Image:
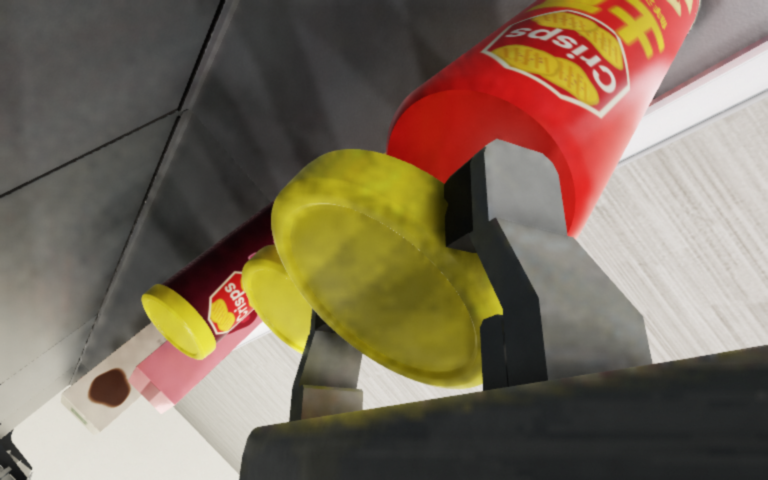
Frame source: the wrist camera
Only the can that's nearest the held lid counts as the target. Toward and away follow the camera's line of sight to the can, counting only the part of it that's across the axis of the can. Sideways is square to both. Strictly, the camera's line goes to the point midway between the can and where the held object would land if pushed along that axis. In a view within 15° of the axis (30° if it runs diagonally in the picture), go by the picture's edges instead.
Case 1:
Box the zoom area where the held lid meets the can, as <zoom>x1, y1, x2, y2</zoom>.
<zoom>280, 70, 690, 480</zoom>
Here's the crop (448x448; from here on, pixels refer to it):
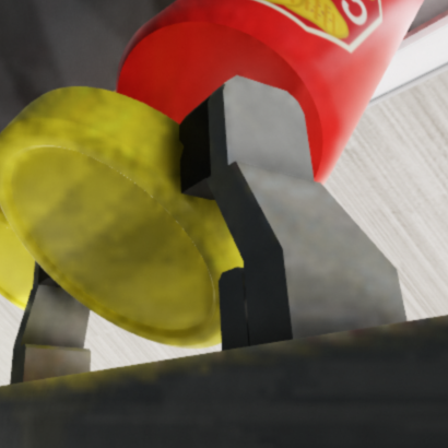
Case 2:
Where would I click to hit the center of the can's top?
(209, 129)
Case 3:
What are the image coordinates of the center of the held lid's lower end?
(130, 213)
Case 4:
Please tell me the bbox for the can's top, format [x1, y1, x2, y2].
[116, 18, 326, 219]
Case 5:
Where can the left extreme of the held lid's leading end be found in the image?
(21, 119)
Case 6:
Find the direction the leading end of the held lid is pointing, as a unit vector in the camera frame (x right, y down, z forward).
[0.56, -0.61, 0.55]
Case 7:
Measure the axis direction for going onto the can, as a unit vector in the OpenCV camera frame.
[0.55, -0.56, 0.62]
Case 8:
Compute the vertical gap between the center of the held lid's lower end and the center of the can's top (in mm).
34.5 mm
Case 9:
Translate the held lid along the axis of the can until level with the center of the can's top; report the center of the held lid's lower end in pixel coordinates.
(194, 141)
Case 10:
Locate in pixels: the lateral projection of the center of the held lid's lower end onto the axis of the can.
(146, 201)
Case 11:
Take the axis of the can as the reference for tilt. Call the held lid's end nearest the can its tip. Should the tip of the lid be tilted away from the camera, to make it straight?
Yes
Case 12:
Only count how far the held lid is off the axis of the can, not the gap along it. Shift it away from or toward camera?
Toward
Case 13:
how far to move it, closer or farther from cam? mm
closer, 7.3 mm
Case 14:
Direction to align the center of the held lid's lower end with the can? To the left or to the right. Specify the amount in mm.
Right, 0.9 mm
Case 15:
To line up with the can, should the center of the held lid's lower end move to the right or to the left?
Right
